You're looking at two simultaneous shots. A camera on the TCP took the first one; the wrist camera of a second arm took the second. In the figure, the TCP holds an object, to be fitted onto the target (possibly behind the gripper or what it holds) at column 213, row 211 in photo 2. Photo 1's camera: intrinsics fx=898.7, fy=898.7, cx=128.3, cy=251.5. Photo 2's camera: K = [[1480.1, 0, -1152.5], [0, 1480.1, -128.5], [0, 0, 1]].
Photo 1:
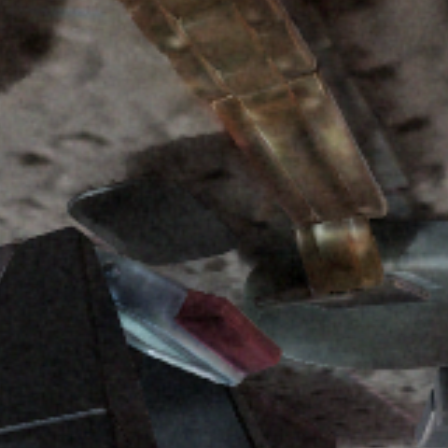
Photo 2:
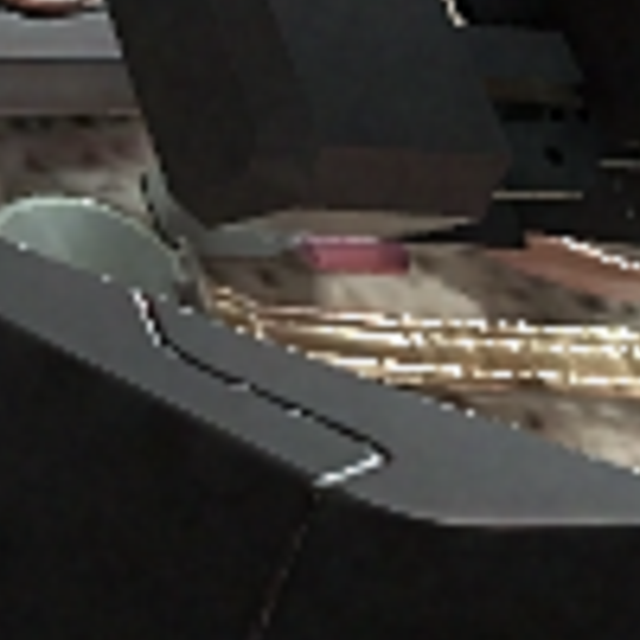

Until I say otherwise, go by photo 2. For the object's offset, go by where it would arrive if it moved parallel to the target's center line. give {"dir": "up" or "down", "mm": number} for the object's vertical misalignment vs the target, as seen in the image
{"dir": "down", "mm": 6}
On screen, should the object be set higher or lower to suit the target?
higher
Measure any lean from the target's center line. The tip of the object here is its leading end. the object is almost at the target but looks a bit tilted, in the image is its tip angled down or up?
its tip is angled down.
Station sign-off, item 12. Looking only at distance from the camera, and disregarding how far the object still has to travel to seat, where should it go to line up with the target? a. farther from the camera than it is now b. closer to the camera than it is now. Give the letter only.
b
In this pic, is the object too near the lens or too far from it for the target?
Too far
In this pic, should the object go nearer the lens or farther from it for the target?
Nearer
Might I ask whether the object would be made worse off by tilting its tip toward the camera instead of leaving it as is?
Yes
